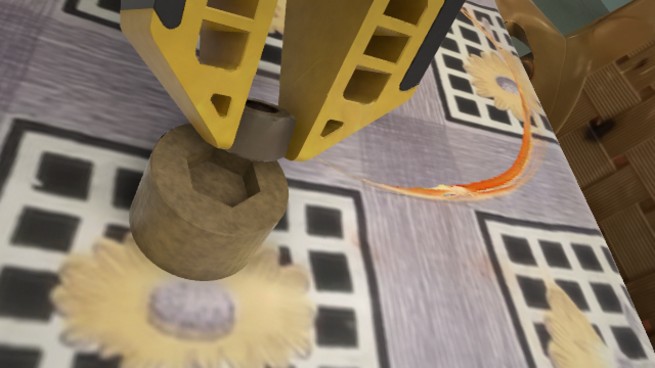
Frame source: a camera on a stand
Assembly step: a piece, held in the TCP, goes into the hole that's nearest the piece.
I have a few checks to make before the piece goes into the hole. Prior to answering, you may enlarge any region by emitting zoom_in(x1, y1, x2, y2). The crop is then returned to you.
zoom_in(170, 80, 350, 260)
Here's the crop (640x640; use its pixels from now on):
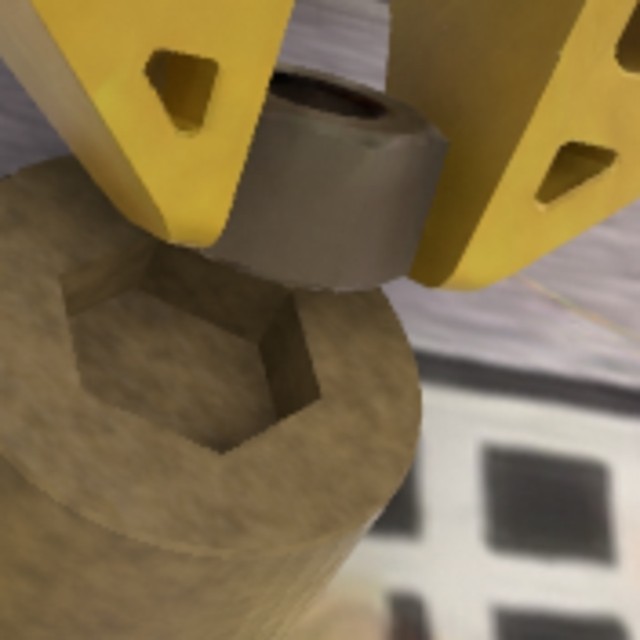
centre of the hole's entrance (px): (192, 337)
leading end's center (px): (280, 248)
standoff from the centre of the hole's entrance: 0.51 cm
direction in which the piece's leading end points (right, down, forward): [-0.29, 0.91, 0.31]
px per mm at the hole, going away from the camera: 9.3
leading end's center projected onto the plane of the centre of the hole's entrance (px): (257, 288)

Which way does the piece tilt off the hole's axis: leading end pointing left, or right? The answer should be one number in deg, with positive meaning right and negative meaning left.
+14

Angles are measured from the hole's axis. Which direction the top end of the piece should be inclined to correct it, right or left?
It should be inclined to the right.

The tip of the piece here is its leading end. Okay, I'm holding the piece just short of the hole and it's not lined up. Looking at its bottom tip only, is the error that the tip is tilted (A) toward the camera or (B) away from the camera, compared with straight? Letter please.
A
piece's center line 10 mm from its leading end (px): (311, 129)

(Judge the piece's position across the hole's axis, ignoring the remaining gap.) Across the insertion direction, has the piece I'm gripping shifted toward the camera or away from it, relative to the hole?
It has shifted away from the camera.
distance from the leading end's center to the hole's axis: 0.87 cm
